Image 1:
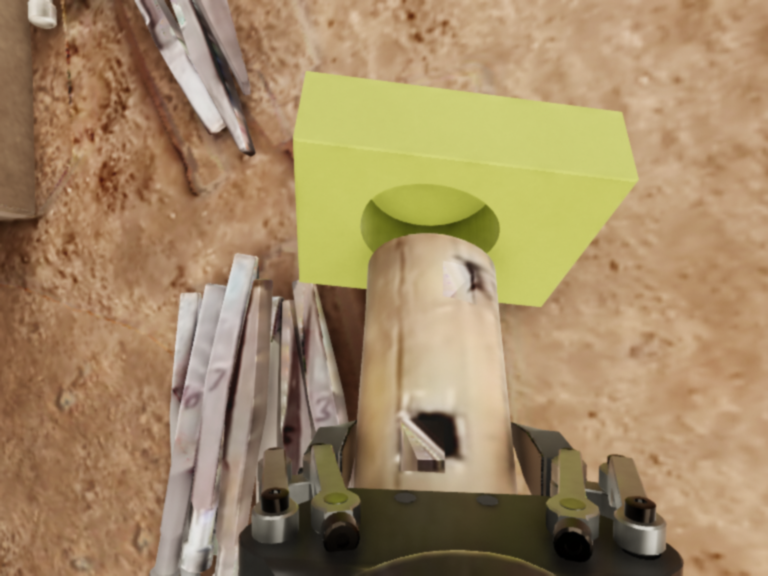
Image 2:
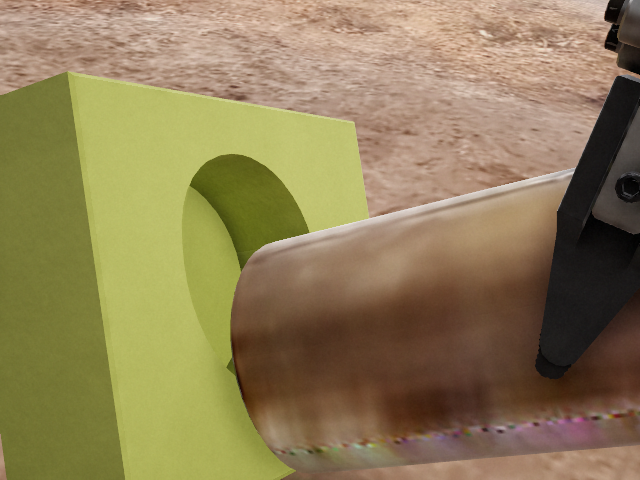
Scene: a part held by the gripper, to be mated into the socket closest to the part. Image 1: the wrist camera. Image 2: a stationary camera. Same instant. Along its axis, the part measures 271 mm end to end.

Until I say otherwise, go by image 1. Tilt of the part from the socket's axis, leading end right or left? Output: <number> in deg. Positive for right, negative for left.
-1
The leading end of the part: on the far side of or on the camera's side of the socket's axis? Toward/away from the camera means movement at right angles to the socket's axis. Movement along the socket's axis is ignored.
Far side
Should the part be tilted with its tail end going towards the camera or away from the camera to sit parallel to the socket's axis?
Away
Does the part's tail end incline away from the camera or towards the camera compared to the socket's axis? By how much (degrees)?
Towards, 3°
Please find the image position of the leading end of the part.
[428, 271]
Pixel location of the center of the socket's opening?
[426, 232]
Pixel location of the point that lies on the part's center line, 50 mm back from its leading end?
[429, 363]
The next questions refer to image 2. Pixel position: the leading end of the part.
[295, 356]
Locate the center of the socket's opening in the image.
[256, 269]
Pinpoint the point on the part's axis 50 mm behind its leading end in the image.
[460, 330]
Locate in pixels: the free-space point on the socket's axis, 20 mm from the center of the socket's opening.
[317, 259]
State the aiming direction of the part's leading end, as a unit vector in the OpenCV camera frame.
[-0.85, 0.20, 0.49]
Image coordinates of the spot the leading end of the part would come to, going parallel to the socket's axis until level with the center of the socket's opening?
[281, 357]
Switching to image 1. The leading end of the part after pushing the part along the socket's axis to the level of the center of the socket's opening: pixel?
[428, 264]
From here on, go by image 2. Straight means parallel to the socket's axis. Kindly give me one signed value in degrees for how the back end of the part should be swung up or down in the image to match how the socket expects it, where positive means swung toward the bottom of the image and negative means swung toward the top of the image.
+3°
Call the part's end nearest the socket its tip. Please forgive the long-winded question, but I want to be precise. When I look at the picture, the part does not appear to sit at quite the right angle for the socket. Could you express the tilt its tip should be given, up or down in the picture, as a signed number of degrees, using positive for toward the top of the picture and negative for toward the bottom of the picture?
+3°
